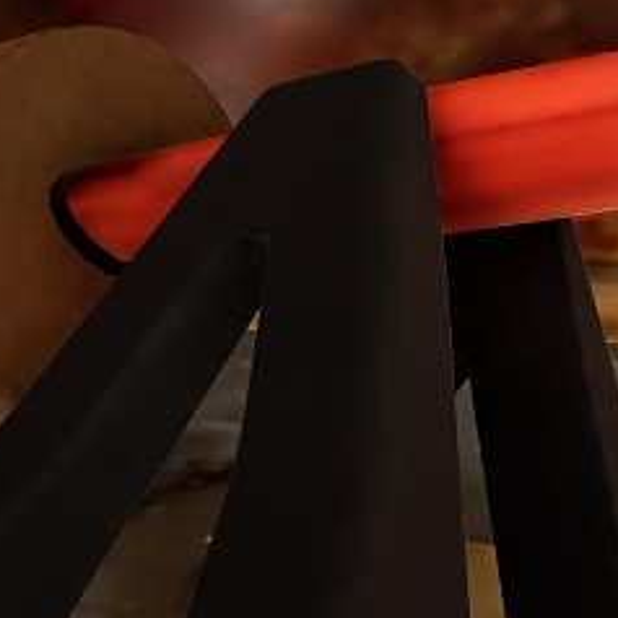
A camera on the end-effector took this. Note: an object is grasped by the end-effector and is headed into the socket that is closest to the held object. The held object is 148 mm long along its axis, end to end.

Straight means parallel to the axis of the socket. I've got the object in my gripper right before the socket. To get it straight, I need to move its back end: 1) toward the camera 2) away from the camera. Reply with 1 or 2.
2
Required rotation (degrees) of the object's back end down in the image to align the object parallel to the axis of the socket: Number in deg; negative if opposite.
0.8
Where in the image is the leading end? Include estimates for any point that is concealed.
[123, 221]
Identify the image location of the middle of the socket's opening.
[119, 224]
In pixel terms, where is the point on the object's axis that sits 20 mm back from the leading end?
[268, 195]
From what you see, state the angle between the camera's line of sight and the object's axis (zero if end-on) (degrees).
38.3
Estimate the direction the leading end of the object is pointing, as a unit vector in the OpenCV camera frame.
[-0.77, 0.18, 0.61]
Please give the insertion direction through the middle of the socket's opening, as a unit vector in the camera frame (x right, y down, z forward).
[-0.80, 0.17, 0.57]
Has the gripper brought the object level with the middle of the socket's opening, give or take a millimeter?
yes
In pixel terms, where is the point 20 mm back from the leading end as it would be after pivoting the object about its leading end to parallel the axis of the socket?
[277, 197]
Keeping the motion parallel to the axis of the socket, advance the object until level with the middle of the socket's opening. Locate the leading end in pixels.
[118, 222]
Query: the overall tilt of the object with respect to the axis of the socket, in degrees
3.1
